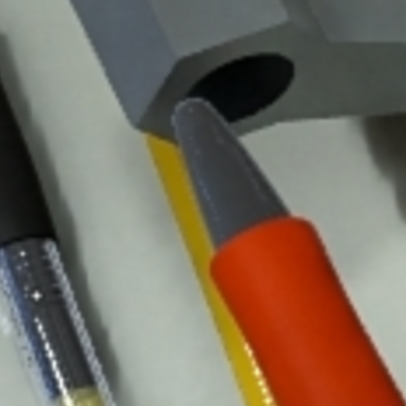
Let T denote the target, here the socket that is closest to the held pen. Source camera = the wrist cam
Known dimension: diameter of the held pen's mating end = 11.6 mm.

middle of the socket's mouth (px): (239, 90)
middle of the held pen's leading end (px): (189, 108)
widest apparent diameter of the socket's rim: 121 px
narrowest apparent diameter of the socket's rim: 59 px
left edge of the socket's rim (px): (183, 115)
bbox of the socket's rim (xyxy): [182, 52, 295, 126]
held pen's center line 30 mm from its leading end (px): (315, 355)
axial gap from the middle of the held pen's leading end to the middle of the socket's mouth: 0.8 mm
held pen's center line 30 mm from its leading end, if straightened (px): (314, 358)
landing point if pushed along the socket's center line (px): (186, 101)
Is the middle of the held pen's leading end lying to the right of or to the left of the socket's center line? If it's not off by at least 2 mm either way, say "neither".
left
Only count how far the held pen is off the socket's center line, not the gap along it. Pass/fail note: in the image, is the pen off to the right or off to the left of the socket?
Off to the left
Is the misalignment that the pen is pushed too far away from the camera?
No
